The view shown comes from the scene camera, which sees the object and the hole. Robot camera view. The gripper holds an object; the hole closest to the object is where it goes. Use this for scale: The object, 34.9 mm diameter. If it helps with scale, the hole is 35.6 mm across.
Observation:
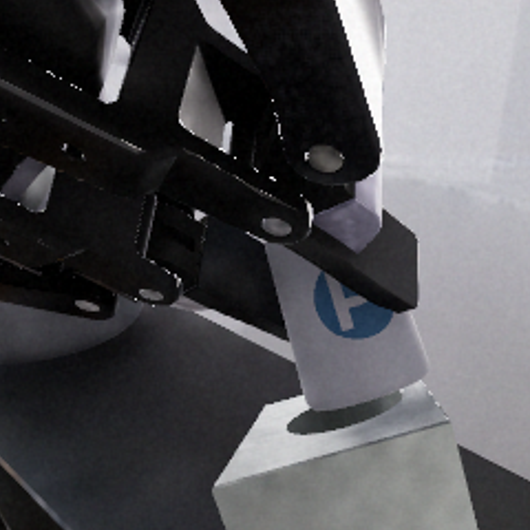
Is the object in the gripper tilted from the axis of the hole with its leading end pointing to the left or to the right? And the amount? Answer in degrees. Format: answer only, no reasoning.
1 degree right
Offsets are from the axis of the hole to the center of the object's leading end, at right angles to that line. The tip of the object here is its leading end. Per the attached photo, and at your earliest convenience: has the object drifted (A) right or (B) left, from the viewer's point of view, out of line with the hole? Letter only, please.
A
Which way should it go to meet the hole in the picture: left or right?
Left
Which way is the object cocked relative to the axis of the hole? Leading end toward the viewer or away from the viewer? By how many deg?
7 degrees toward
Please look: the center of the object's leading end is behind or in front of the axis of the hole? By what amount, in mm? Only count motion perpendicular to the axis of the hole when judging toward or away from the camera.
Unclear from this view: somewhere between 17 mm in front and 6 mm in front. A closer look or another angle would help.
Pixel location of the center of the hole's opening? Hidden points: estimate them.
(344, 409)
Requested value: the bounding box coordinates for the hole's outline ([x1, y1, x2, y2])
[286, 388, 402, 434]
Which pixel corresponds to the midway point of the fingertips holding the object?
(355, 294)
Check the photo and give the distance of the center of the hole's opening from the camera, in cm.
14.5 cm
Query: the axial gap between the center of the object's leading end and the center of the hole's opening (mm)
6
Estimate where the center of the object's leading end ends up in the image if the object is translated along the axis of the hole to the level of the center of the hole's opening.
(376, 411)
